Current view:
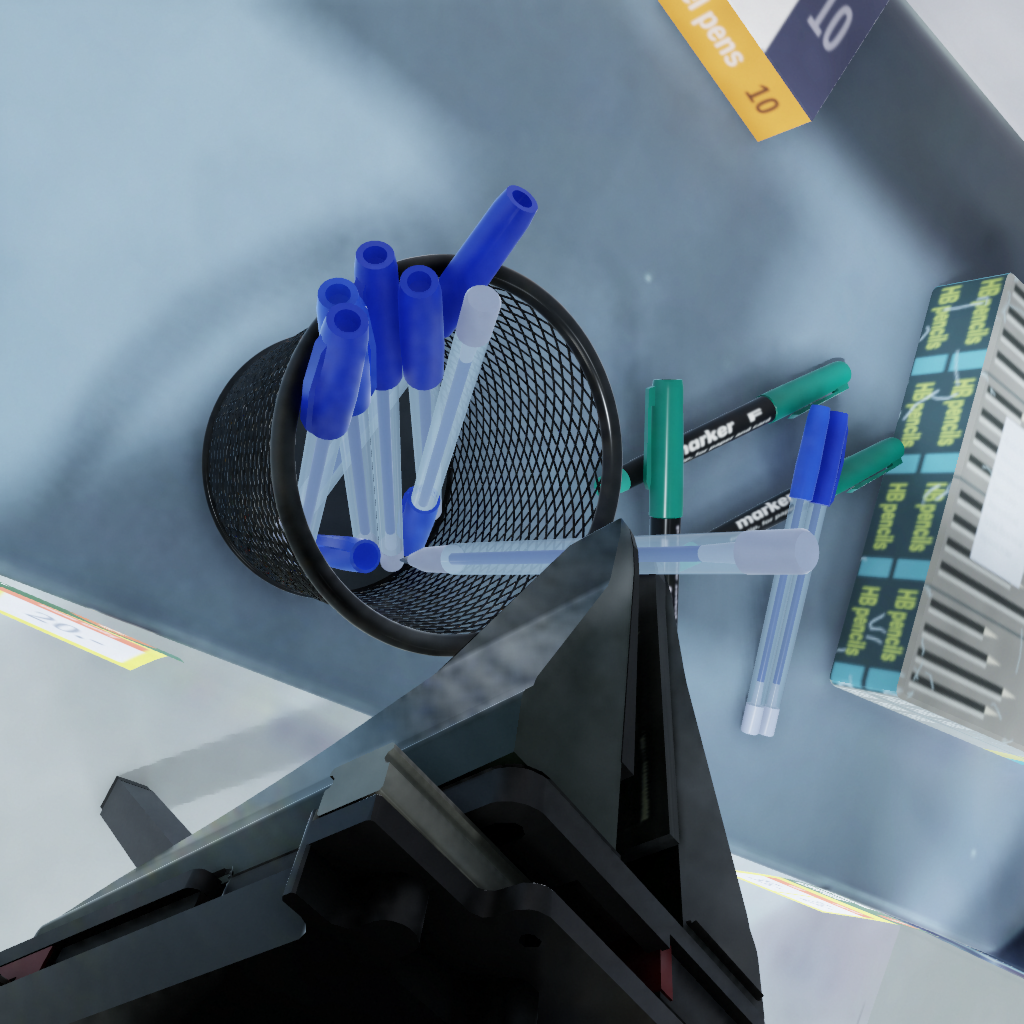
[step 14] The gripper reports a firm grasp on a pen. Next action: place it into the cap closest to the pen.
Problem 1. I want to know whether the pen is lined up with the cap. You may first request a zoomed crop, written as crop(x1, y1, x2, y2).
crop(340, 460, 490, 610)
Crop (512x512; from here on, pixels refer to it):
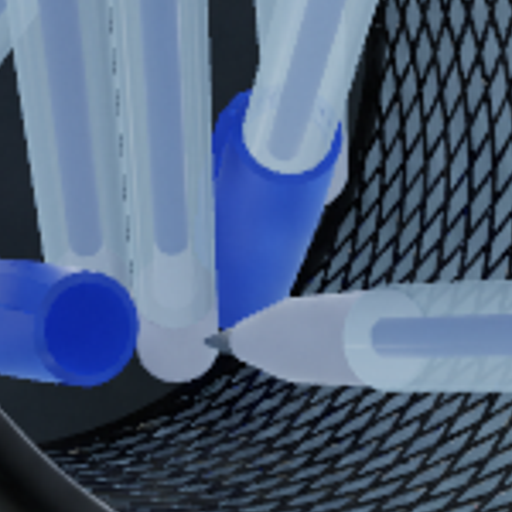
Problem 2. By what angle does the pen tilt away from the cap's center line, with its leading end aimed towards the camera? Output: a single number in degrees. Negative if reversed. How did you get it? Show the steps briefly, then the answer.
If it were straight, the pen would be seen about 27° from end-on
It's seen about 31° from end-on
Its back end leans 31 - 27 = 4° away from the camera, so its leading end points towards the camera
Answer: 4
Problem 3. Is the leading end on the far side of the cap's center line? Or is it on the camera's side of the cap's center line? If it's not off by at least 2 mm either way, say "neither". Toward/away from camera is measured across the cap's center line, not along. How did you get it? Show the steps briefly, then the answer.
Leading end at (207, 341), cap at (87, 328)
Gap along the axis ≈ 15.0 mm
Pushed straight in, it lands at (123, 329)
Its miss has a component of 35.9 px away from the camera
Scale that way ≈ 11.3 px/mm
Offset = 35.9 / 11.3 = 3.2 mm
Answer: far side
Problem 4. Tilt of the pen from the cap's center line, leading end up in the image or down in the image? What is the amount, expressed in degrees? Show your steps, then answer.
Leading end at (207, 341)
30 mm back along its center line: (427, 336)
If it were straight, that would be at (401, 371)
The difference has a component of 38.2 px up in the image
At about 14.32 px/mm, that's 38.2 / 14.32 = 2.7 mm
Its back end leans asin(2.7 / 30) = 5° that way, so its leading end points down in the image
Answer: down, 5°
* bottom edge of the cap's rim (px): (79, 375)
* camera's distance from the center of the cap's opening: 27.3 cm
